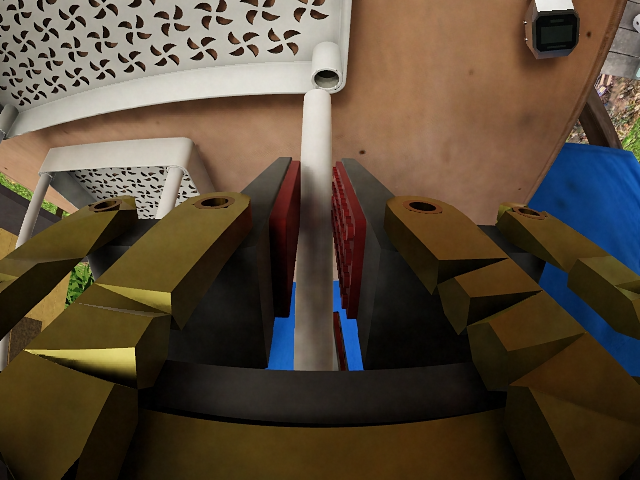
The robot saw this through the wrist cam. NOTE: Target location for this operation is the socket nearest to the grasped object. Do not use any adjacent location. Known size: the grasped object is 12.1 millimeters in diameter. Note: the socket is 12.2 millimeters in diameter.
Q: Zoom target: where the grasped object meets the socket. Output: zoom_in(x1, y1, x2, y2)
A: zoom_in(230, 10, 380, 160)
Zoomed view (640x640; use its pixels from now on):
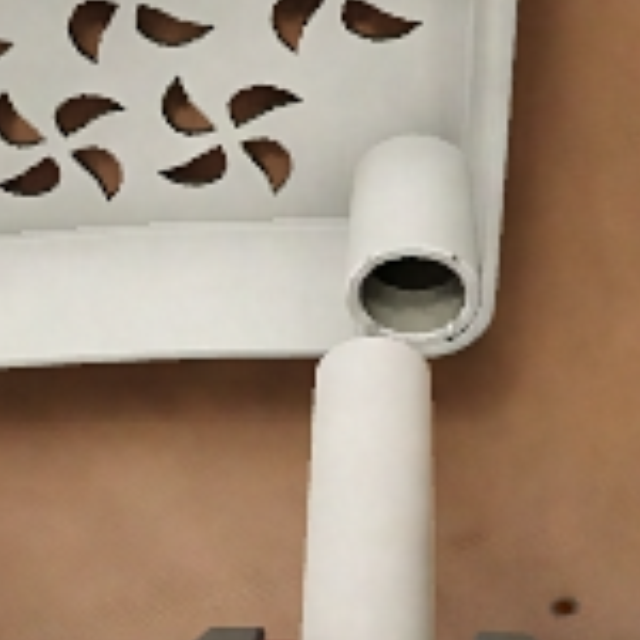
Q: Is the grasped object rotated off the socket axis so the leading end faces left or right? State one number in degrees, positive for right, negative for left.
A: -1.0
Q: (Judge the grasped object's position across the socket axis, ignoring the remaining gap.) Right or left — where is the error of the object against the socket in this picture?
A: Left
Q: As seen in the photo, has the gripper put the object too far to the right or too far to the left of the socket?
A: It has put it too far to the left.
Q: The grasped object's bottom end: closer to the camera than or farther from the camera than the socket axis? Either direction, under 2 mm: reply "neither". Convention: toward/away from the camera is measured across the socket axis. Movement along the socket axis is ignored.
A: Closer
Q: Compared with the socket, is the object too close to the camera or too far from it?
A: Too close
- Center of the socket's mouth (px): (413, 298)
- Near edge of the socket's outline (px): (414, 258)
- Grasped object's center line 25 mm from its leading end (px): (370, 552)
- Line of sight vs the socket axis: 39.7°
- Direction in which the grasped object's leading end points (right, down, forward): [0.01, -0.93, 0.36]
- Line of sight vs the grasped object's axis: 42.8°
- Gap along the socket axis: 19 mm
